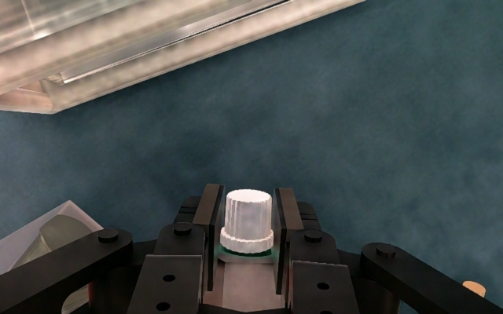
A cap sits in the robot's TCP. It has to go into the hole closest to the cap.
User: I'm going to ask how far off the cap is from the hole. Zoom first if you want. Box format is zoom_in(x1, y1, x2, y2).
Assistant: zoom_in(200, 184, 330, 314)
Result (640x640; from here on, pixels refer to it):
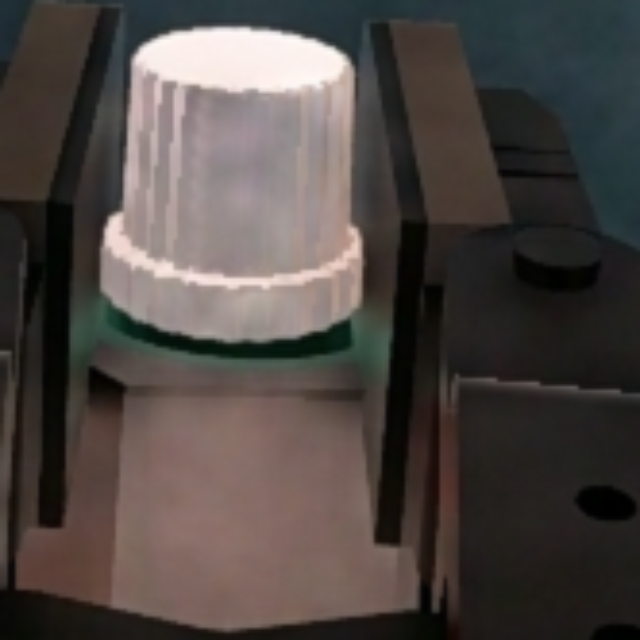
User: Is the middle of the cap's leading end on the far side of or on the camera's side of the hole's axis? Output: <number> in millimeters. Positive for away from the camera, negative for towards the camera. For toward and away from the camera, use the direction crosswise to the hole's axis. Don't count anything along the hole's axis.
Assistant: -5.4
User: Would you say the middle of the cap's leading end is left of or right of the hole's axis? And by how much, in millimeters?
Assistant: Left, 0.6 mm
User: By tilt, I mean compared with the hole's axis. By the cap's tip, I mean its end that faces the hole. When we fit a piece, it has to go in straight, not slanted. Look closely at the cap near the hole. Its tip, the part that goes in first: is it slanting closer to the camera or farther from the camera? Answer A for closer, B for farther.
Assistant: B
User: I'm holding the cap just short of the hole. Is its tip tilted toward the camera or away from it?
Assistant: Away from the camera.
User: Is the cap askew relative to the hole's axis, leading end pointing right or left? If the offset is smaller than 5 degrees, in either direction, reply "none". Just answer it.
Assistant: none
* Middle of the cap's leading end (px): [231, 288]
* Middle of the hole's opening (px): [237, 315]
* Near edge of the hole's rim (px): [235, 358]
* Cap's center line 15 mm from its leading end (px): [242, 90]
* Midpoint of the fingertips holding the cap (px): [236, 168]
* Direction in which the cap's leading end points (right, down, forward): [-0.05, 0.98, 0.20]
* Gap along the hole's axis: 3.6 mm
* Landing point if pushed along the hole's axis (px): [228, 336]
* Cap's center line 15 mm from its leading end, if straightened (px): [245, 83]
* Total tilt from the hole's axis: 8 degrees
